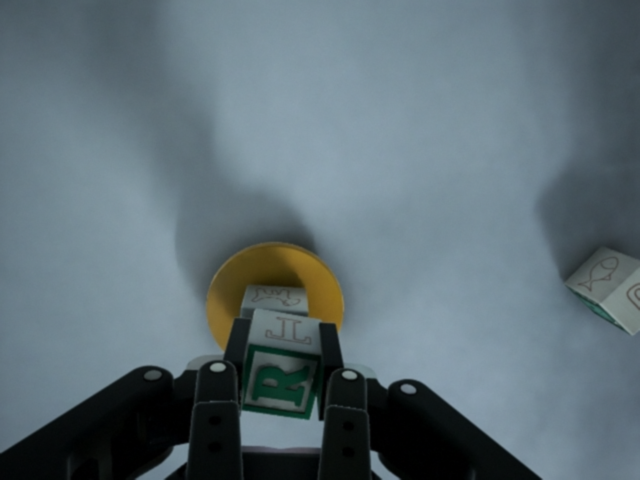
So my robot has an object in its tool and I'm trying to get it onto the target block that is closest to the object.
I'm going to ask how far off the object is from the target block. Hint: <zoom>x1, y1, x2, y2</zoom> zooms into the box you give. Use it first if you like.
<zoom>180, 250, 360, 430</zoom>
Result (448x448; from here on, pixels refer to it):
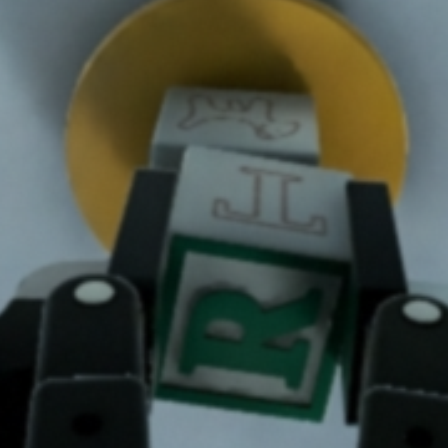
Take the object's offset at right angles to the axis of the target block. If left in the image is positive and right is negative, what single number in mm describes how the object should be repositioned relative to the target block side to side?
+4 mm
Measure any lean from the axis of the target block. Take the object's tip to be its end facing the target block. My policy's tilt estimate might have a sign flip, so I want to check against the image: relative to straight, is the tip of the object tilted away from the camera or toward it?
The tip is tilted toward the camera.
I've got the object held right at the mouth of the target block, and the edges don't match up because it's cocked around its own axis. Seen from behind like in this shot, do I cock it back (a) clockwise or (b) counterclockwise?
b
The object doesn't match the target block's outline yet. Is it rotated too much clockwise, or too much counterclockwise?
It's rotated too much clockwise.
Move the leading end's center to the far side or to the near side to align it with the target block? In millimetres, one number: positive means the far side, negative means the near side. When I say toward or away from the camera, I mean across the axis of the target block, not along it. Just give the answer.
0
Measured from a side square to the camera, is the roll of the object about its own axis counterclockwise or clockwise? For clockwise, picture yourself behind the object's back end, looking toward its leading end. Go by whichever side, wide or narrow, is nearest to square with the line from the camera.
clockwise
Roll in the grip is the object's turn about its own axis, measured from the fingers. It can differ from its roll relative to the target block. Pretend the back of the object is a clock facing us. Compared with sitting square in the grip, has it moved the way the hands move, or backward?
It has moved the way the hands move, 7°.
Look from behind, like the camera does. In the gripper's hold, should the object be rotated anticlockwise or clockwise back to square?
It should be rotated anticlockwise by 7 degrees.
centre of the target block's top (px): (230, 226)
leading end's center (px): (255, 231)
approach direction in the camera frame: [-0.06, -0.25, 0.97]
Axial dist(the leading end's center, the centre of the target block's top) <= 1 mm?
yes
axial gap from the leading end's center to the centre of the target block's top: 1 mm
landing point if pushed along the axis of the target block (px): (255, 229)
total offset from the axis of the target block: 4 mm
